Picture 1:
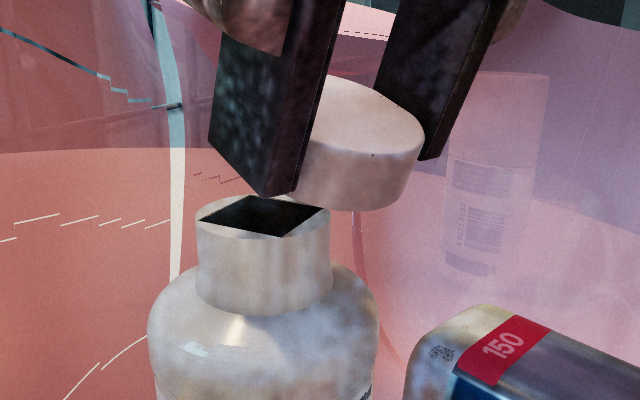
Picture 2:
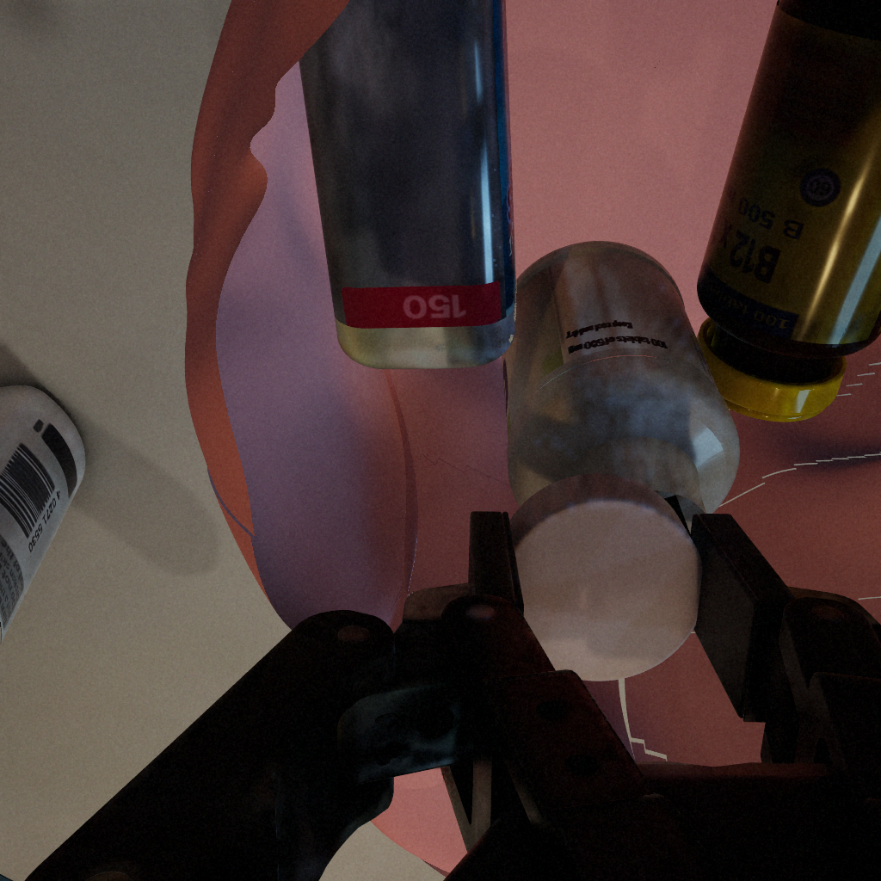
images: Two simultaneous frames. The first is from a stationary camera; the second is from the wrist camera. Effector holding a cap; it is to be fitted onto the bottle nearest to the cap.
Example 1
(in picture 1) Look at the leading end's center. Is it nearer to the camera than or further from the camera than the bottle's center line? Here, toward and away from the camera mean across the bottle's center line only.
Further

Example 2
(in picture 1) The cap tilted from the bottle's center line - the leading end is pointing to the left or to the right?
Left

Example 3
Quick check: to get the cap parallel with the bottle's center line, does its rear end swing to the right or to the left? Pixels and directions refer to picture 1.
Left

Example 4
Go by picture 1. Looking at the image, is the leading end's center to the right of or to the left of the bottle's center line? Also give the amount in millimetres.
Right, 13.4 mm

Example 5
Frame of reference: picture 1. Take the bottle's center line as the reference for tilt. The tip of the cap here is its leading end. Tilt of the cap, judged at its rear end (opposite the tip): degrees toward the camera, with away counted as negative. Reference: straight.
16°
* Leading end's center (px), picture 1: (322, 159)
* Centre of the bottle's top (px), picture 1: (263, 213)
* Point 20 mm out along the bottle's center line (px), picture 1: (261, 125)
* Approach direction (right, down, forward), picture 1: [-0.01, 0.95, 0.31]
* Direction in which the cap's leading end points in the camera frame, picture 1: [-0.26, 0.80, 0.54]
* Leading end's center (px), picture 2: (592, 563)
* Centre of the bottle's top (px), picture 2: (640, 542)
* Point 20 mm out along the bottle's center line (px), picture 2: (657, 614)
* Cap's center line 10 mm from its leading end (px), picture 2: (600, 586)
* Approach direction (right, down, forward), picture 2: [0.01, -0.63, 0.78]
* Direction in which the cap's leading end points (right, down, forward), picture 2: [0.03, -0.31, 0.95]
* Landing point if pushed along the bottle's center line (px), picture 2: (585, 522)
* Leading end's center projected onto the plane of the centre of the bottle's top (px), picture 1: (322, 208)

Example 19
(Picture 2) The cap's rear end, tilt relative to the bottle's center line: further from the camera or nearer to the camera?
Nearer
